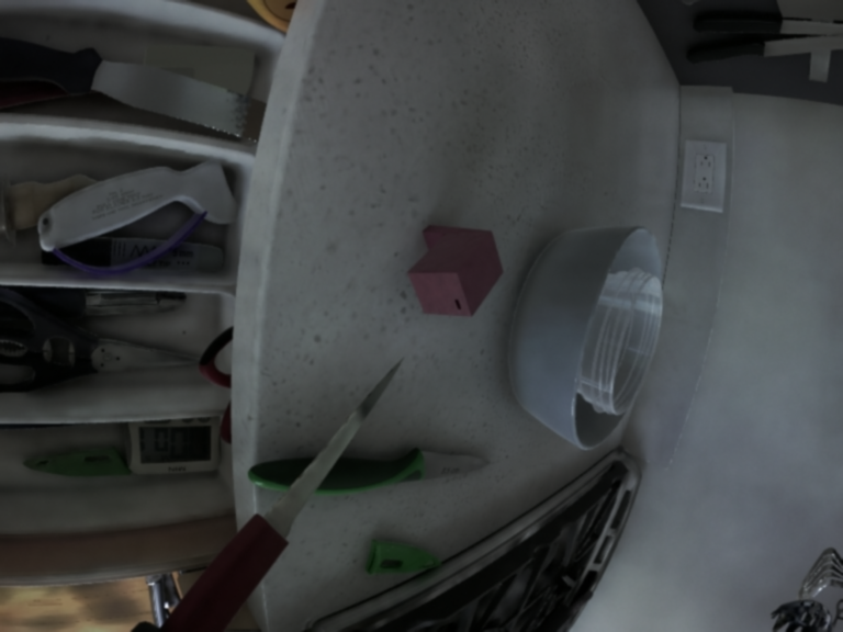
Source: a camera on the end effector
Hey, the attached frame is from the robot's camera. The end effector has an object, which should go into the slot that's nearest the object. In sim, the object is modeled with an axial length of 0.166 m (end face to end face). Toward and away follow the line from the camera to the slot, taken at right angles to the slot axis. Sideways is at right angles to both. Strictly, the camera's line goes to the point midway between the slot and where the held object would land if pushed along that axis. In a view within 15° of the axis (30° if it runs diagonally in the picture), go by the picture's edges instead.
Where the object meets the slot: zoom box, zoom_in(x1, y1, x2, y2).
zoom_in(360, 290, 510, 440)
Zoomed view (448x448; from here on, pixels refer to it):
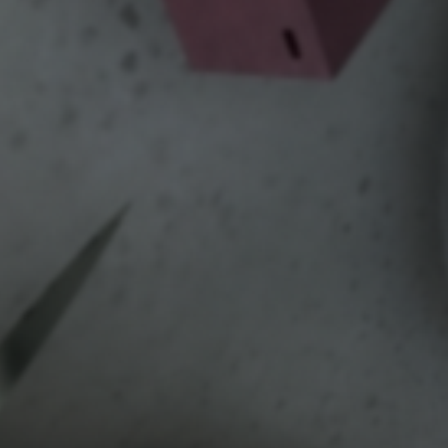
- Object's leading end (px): (131, 200)
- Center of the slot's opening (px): (292, 44)
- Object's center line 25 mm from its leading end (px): (25, 341)
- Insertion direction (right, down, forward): [0.51, -0.60, 0.61]
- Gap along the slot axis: 33.3 mm
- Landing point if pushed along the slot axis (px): (255, 47)
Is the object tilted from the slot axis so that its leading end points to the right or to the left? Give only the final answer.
Left
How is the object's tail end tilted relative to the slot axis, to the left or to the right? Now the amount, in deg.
Right, 2°
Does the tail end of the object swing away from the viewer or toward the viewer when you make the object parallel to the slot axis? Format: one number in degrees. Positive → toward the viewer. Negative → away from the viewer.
-3
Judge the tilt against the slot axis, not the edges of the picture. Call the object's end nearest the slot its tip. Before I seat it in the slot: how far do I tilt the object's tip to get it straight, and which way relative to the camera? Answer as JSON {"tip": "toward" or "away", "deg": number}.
{"tip": "toward", "deg": 3}
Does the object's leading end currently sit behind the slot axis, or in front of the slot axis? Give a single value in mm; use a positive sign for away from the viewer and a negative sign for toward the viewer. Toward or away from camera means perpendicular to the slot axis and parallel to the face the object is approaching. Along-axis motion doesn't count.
5.5
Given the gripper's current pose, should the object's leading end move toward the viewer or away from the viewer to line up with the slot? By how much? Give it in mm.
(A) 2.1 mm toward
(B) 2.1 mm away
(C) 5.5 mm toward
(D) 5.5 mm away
C
